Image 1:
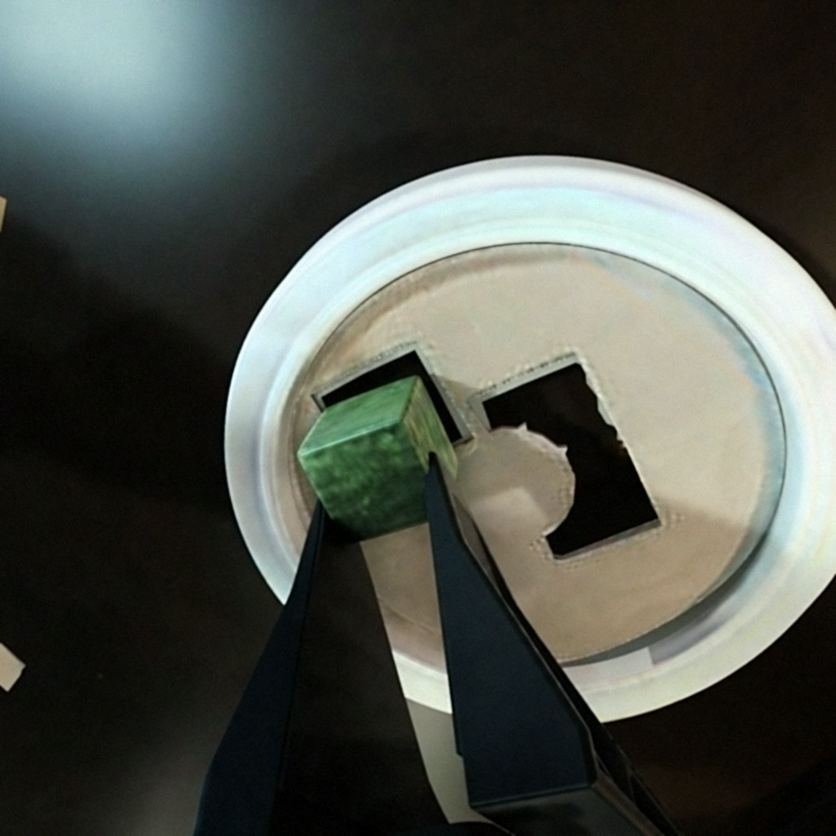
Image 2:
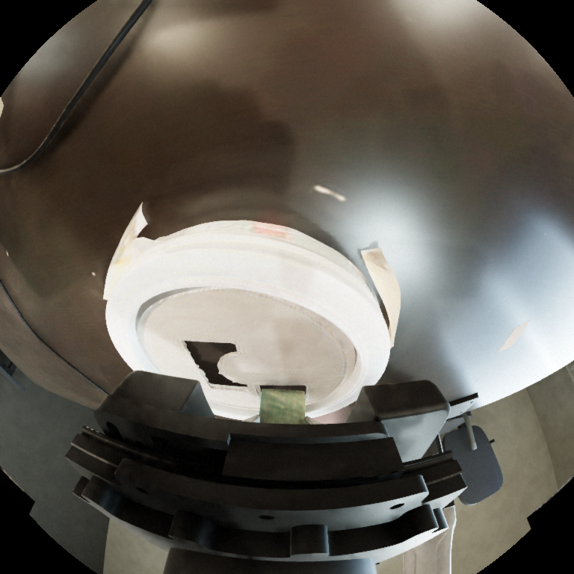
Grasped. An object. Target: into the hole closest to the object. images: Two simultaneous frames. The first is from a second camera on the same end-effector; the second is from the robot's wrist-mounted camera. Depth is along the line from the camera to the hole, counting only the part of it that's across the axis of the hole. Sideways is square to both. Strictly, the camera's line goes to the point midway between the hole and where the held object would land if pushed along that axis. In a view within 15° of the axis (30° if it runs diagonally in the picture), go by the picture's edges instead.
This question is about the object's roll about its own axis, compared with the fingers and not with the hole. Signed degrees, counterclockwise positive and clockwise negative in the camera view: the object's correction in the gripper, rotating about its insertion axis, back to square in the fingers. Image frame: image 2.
2°

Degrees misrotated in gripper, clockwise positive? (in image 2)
+2°

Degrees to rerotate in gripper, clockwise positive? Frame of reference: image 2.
-2°

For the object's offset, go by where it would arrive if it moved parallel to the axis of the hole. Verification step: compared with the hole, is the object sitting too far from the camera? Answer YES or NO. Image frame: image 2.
NO

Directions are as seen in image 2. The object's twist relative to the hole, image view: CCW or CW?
CW

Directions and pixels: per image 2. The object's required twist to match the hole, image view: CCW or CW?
CCW

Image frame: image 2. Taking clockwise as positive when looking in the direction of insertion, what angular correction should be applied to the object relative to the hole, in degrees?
-7°
